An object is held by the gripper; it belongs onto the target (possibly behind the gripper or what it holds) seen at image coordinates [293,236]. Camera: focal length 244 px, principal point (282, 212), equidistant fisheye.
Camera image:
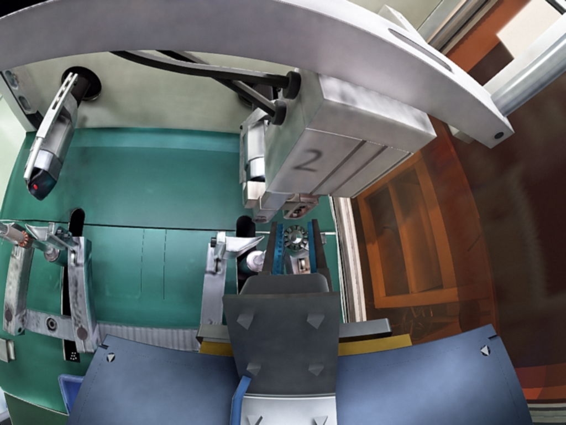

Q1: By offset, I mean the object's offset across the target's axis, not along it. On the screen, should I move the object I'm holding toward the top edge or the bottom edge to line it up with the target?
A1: top

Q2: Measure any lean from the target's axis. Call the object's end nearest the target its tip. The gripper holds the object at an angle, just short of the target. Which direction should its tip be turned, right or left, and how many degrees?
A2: Left, 23 degrees

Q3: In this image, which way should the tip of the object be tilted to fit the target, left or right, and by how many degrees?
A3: Left, 23 degrees

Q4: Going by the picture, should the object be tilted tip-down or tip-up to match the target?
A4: tip-down

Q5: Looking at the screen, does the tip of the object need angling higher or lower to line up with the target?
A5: Lower

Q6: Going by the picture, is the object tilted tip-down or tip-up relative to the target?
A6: tip-up
